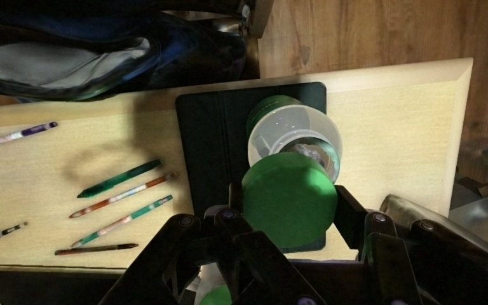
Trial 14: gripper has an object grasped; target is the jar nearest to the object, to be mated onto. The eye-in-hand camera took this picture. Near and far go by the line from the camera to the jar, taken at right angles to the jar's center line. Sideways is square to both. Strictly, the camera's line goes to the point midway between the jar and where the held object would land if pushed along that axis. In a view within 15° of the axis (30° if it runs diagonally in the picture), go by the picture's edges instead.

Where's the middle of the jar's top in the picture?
[306, 169]
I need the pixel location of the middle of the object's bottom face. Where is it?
[284, 193]
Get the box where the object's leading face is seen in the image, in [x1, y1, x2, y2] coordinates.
[239, 151, 330, 230]
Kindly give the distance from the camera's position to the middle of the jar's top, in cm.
19.0 cm
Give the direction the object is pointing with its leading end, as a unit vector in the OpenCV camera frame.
[-0.01, -0.38, 0.93]
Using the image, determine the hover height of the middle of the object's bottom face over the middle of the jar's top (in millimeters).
16.5
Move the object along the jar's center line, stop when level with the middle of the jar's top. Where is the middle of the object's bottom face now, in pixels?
[280, 183]
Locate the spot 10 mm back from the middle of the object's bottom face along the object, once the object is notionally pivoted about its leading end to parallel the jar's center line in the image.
[287, 200]
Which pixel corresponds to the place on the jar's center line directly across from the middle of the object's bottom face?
[312, 179]
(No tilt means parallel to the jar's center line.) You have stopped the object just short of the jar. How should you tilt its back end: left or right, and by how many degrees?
Right, 2°
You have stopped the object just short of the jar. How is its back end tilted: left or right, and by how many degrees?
Left, 2°
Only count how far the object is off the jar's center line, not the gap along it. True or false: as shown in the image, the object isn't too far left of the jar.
False
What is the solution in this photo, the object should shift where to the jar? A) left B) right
B
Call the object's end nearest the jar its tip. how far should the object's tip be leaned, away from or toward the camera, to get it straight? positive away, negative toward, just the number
+4°
